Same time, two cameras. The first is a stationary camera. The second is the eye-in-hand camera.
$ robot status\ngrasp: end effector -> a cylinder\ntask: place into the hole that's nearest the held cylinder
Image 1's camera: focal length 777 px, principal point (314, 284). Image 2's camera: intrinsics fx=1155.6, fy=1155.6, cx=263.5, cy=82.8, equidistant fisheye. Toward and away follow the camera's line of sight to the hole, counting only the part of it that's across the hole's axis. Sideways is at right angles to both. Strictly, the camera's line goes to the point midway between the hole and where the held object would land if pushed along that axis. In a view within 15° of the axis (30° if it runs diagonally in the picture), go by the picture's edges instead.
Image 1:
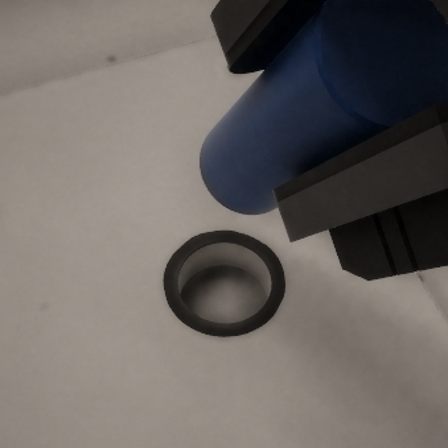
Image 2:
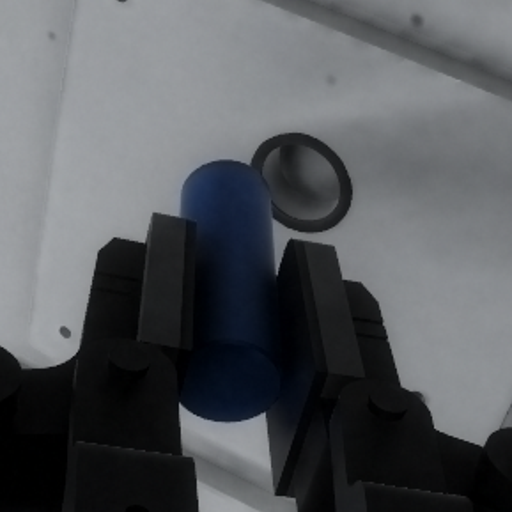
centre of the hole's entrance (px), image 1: (225, 281)
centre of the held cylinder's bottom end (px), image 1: (248, 165)
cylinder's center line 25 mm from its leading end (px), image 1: (302, 122)
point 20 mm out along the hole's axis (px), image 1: (228, 221)
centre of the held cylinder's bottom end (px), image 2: (225, 196)
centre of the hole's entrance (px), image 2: (300, 183)
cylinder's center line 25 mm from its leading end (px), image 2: (226, 280)
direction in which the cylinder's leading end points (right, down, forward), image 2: [-0.03, -0.45, 0.89]
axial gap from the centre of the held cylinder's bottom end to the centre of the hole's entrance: 23.3 mm
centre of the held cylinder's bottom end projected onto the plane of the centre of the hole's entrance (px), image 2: (278, 144)
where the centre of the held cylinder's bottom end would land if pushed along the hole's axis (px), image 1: (241, 241)

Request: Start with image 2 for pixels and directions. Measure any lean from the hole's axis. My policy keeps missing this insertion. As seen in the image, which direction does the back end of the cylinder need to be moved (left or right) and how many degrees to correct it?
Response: Left, 23 degrees

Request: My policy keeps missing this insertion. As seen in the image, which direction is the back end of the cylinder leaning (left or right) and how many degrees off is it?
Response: Right, 23 degrees

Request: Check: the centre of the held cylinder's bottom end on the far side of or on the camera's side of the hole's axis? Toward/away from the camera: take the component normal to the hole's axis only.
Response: camera's side

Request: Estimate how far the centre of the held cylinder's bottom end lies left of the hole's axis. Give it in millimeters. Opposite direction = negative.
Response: +8.3

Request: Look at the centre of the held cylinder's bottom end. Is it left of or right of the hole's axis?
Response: left
